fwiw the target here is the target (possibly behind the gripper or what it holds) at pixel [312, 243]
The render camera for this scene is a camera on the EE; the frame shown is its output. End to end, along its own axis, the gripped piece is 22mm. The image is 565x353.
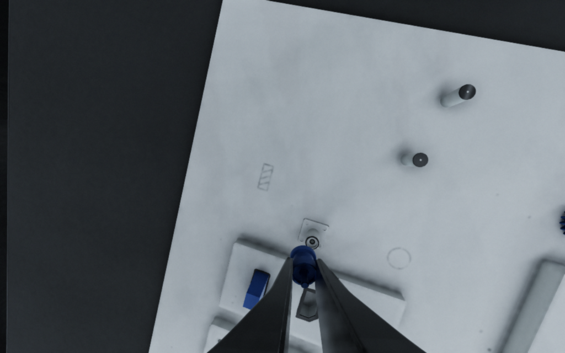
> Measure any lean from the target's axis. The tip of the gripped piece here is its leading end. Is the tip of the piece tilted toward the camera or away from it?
toward
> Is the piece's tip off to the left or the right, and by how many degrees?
The left, 8°
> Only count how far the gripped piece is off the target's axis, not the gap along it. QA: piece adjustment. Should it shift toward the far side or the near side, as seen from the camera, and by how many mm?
Near side, 2.6 mm
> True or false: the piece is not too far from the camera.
False
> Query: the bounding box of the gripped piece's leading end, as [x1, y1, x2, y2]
[289, 244, 315, 267]
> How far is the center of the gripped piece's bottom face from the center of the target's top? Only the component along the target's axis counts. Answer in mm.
14.4 mm
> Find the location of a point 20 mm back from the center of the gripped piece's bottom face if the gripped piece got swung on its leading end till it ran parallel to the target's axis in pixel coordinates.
(299, 275)
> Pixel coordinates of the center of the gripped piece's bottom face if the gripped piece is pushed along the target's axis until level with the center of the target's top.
(304, 245)
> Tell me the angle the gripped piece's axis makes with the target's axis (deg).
12°
